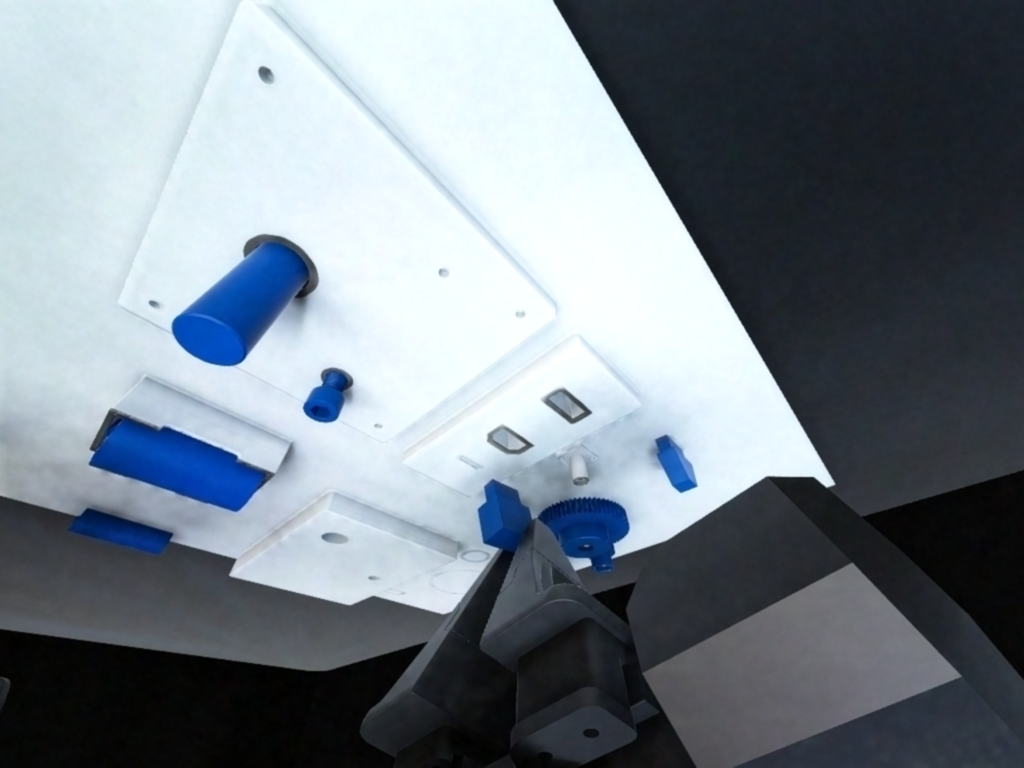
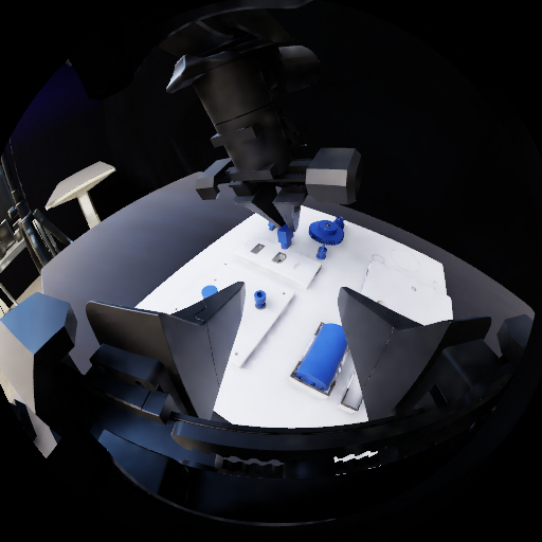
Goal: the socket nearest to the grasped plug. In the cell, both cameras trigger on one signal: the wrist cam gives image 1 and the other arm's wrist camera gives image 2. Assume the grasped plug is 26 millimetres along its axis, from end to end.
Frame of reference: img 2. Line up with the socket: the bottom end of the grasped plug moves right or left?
left
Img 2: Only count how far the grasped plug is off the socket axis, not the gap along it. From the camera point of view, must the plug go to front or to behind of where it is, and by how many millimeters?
To behind, 1 mm
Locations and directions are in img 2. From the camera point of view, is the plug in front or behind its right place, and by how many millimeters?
In front, 1 mm
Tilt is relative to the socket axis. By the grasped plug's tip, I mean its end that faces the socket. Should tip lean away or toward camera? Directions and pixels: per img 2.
away
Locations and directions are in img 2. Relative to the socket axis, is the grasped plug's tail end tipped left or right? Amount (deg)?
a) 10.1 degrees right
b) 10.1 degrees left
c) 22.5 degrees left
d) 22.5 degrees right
b
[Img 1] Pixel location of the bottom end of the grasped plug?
(499,489)
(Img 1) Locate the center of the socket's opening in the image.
(508,441)
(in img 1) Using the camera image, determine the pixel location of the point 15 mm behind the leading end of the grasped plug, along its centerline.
(506,517)
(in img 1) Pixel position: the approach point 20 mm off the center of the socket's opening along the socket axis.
(508,476)
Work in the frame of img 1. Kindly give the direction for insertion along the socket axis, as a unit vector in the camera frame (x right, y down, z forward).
[-0.02, -0.69, 0.73]
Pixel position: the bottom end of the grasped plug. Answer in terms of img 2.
(287,246)
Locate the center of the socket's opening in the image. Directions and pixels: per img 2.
(279,258)
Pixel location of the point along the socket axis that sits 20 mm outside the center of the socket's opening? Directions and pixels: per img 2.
(280,246)
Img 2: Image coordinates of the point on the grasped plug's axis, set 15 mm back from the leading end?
(285,236)
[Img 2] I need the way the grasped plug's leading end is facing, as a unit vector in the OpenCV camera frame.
[0.14, 0.81, 0.58]
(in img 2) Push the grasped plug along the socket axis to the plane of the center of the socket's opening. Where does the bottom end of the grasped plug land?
(285,259)
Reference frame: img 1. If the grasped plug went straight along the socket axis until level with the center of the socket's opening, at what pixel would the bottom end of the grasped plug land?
(500,450)
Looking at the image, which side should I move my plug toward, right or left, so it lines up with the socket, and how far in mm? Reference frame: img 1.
Right, 4 mm
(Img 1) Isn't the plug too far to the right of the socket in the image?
No
